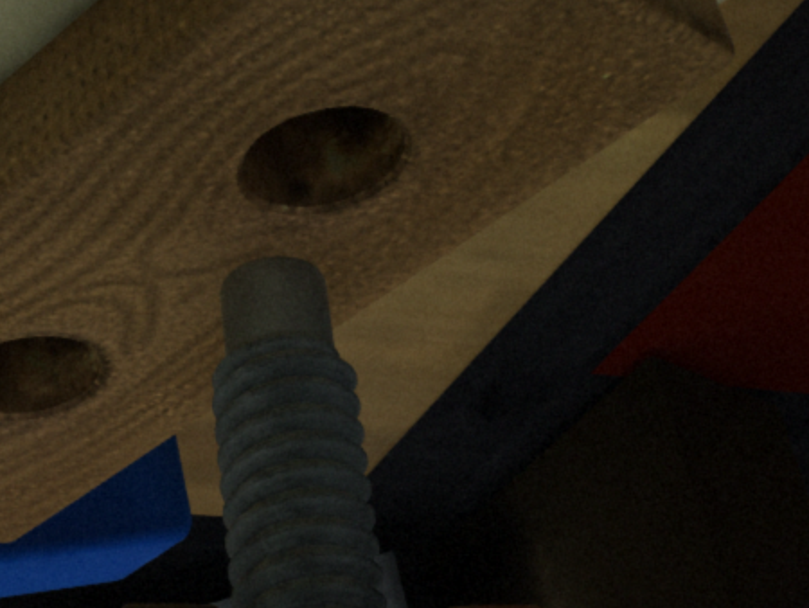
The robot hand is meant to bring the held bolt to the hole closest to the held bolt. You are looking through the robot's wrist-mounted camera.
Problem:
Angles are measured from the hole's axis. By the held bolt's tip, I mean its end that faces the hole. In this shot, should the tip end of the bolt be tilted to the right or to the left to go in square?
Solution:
It should be tilted to the left.

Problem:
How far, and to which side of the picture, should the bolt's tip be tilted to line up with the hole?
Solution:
5.3° to the left

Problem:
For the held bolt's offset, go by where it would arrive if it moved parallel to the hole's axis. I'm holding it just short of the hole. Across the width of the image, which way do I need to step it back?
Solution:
To the right.

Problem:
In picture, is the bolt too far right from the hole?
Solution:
No

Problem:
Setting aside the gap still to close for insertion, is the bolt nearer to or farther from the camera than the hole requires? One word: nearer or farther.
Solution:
farther
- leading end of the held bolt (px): [271, 282]
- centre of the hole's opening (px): [324, 162]
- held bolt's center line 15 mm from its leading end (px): [290, 445]
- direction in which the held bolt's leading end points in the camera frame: [-0.01, -0.85, 0.53]
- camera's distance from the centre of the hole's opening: 19.1 cm
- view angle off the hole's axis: 54.9°
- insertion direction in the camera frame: [-0.11, -0.84, 0.53]
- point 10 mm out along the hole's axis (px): [350, 264]
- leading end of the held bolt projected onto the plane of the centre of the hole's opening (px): [253, 204]
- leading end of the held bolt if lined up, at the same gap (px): [344, 241]
